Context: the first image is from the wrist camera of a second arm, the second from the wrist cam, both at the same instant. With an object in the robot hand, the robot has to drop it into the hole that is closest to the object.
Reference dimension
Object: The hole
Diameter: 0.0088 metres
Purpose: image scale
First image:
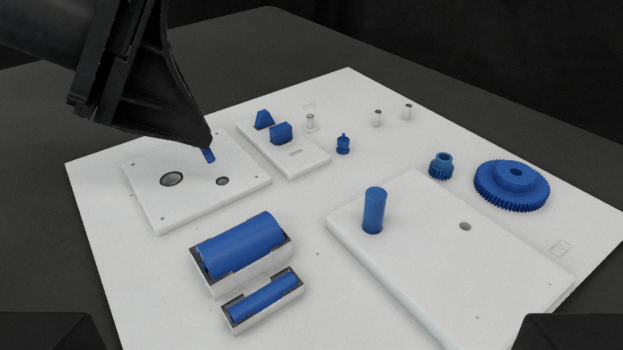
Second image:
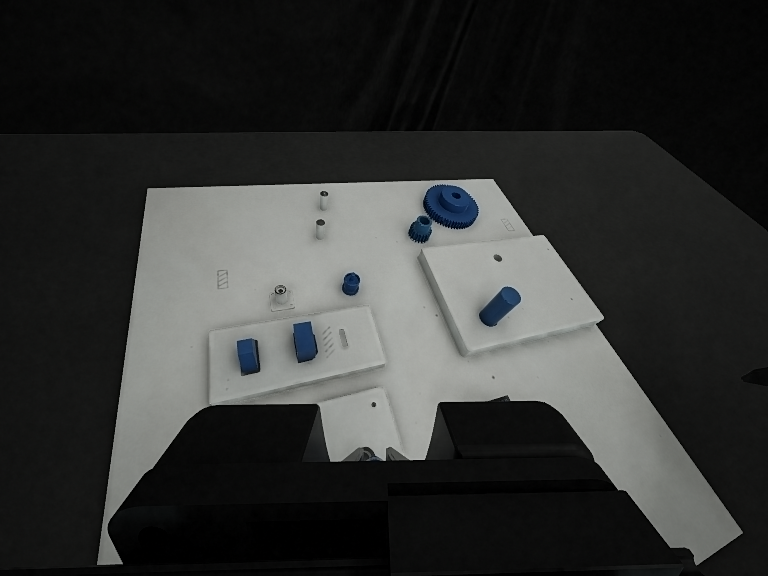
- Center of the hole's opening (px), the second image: [365, 458]
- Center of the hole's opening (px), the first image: [222, 180]
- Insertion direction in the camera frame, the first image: [0.02, 0.76, 0.65]
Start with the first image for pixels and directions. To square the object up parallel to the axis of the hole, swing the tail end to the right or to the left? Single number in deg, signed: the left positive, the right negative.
-12
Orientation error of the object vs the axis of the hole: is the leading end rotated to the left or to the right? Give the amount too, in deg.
Right, 12°
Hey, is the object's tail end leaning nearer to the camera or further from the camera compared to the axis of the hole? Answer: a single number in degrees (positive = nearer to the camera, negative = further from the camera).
-10
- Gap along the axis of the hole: 26.2 mm
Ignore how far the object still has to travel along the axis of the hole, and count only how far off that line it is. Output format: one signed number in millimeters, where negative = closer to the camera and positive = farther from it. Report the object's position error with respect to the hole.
-1.3
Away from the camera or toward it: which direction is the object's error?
Toward the camera.
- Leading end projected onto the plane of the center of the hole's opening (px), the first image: [217, 183]
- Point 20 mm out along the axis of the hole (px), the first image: [218, 164]
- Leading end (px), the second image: [374, 464]
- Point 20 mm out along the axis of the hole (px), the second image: [370, 455]
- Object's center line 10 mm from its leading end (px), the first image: [206, 151]
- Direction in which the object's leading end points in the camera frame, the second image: [-0.03, 0.38, 0.93]
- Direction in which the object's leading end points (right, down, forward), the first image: [0.27, 0.79, 0.55]
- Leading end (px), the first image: [211, 161]
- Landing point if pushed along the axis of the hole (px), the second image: [367, 467]
